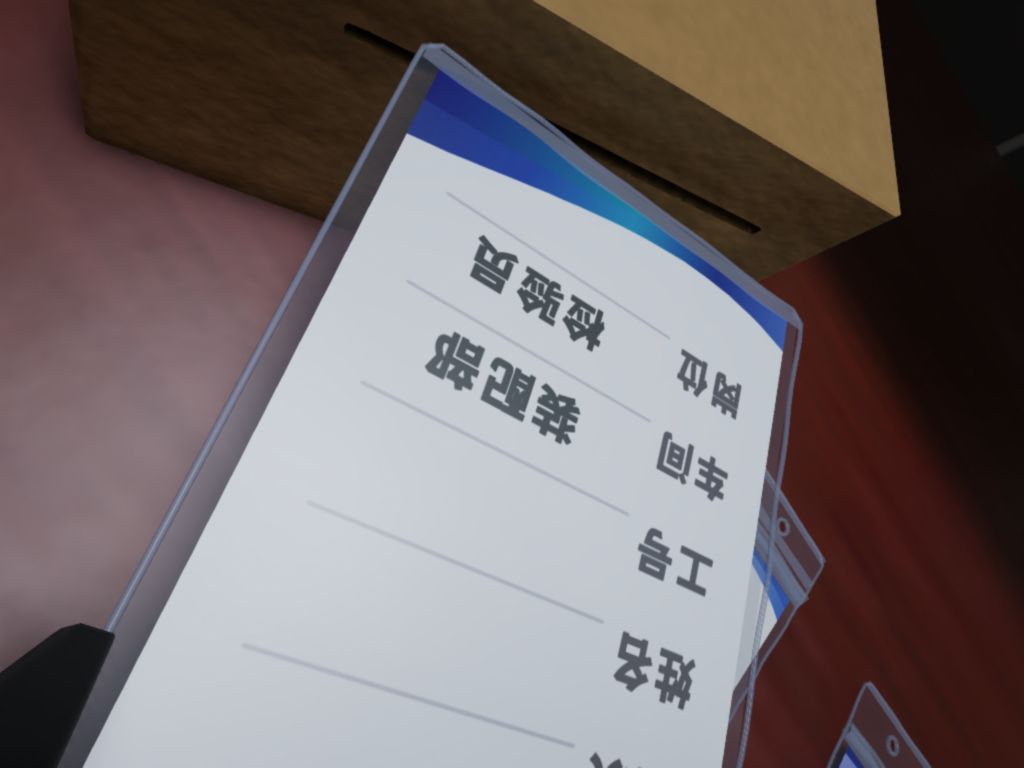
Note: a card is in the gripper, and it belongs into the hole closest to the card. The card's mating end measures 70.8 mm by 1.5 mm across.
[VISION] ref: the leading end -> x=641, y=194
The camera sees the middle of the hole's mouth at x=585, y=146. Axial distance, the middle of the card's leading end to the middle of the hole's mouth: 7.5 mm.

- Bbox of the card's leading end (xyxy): [433, 42, 801, 311]
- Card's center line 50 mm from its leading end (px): x=545, y=532
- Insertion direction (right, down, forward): [0.10, -0.94, 0.33]
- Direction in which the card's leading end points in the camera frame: [0.29, -0.87, 0.40]
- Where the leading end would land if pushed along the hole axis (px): x=643, y=151
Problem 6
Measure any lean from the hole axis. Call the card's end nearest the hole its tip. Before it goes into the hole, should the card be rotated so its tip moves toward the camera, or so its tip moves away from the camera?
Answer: It should be rotated so its tip moves toward the camera.
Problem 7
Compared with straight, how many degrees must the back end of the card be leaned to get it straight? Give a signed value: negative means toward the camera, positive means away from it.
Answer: +6.5°
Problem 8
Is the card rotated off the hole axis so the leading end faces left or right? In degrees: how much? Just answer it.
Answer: Right, 10.7 degrees
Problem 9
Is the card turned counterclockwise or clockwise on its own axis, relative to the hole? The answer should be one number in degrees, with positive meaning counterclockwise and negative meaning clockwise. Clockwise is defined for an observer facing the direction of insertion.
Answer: -0.9
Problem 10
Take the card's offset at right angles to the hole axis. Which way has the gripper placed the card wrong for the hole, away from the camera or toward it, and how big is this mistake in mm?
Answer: Away from the camera, 1.1 mm.
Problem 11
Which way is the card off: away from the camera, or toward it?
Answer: away
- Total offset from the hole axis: 8.5 mm
